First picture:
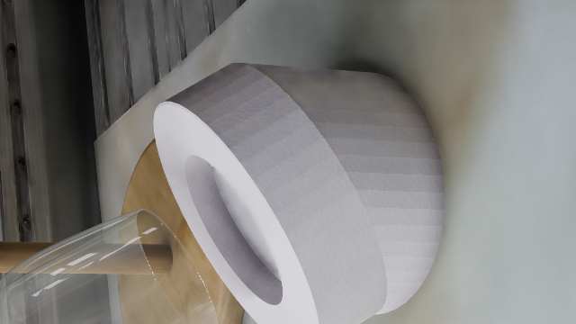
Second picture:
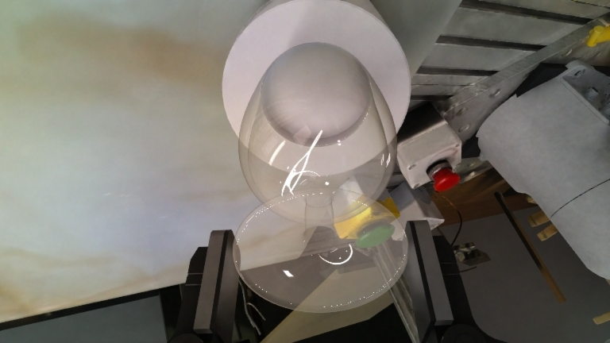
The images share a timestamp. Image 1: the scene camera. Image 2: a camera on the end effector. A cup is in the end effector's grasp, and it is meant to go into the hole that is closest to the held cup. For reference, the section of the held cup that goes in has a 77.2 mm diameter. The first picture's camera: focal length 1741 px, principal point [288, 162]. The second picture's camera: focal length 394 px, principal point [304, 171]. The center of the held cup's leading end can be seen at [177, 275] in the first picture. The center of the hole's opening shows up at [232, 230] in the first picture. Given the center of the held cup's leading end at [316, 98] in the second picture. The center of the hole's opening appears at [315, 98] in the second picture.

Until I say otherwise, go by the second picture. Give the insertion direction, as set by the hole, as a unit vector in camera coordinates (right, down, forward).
[0.02, -0.55, 0.84]

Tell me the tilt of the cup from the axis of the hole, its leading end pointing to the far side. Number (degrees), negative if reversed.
-2

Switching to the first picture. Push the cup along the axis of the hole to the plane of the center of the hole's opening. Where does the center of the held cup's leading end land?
[231, 242]

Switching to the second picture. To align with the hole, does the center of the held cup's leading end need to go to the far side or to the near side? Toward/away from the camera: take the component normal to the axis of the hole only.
Far side

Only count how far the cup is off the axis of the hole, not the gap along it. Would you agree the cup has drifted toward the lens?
Yes

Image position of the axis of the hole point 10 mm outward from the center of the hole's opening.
[315, 104]

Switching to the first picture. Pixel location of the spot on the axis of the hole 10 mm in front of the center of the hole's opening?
[215, 241]

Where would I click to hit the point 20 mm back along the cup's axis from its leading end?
[141, 296]

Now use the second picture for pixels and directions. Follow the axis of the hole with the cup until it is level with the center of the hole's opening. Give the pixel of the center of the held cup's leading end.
[316, 81]

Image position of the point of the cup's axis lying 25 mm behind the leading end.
[316, 116]

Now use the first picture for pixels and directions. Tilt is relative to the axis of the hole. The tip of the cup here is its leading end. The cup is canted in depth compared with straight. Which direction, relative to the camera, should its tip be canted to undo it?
Toward the camera

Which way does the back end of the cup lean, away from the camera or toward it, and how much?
Toward the camera, 2 degrees.
